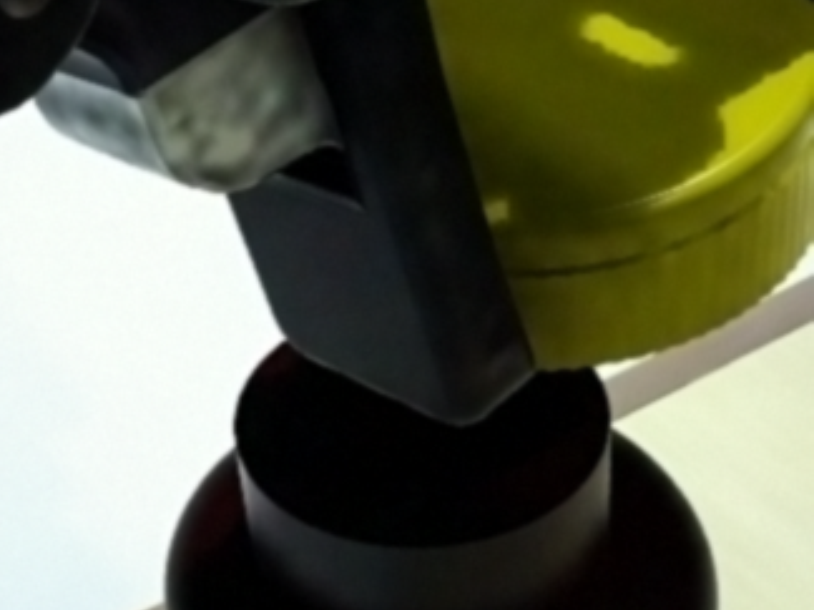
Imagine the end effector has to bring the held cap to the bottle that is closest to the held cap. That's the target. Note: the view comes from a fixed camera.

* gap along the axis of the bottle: 20 mm
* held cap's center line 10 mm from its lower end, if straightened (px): (550, 93)
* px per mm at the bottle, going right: 11.7
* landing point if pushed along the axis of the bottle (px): (551, 367)
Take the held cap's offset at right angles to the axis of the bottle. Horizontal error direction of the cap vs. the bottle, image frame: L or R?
R
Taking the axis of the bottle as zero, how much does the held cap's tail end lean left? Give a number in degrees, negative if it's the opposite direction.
+3
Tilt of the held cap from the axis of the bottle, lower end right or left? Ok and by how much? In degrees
3 deg right
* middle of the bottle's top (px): (415, 413)
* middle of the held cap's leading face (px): (550, 193)
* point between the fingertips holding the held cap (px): (609, 219)
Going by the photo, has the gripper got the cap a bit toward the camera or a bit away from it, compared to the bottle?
A bit away from the camera, 6 mm.
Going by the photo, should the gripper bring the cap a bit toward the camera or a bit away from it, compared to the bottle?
A bit toward the camera, 6 mm.
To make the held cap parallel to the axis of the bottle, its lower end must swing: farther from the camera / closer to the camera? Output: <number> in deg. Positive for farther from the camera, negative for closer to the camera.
-4
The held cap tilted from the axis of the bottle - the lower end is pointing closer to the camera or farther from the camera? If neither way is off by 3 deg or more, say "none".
farther
